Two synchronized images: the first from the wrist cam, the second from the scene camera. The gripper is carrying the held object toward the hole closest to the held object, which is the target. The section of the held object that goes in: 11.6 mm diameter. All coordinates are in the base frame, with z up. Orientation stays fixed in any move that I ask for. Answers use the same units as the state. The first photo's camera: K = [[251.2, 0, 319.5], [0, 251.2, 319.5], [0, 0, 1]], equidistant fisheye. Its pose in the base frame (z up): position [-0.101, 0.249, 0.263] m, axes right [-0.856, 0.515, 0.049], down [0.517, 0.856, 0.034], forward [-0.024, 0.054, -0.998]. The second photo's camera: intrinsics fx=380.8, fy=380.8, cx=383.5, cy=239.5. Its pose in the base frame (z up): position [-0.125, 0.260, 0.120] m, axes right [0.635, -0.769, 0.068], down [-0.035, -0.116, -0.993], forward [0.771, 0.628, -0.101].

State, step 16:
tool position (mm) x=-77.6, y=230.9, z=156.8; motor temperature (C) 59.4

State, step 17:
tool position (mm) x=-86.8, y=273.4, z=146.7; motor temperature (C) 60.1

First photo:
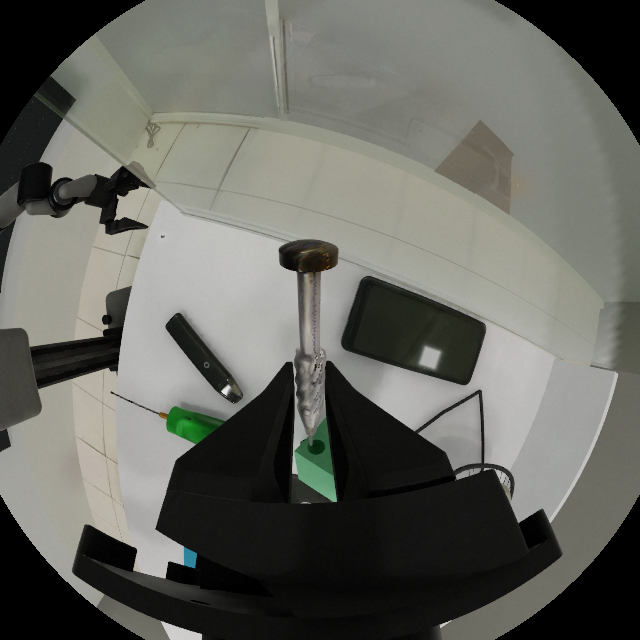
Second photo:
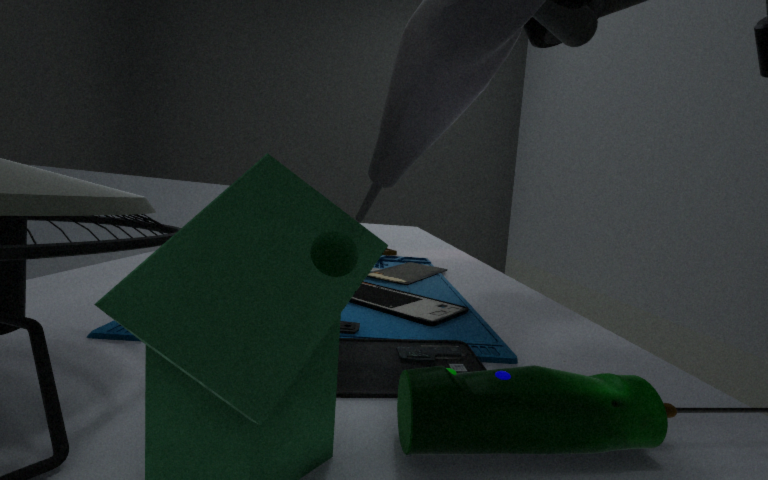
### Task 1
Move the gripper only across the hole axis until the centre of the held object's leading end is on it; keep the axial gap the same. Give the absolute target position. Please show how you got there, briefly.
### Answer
Now at x=-86.8, y=273.4, z=146.7
Move by x=-4.2, y=-0.2, z=-4.0
x: -86.8 - 4.2 = -91.0
y: 273.4 - 0.2 = 273.2
z: 146.7 - 4.0 = 142.7
So: x=-91.0, y=273.2, z=142.7
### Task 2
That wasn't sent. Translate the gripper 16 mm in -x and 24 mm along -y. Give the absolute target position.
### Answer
x=-102.8, y=249.4, z=146.7
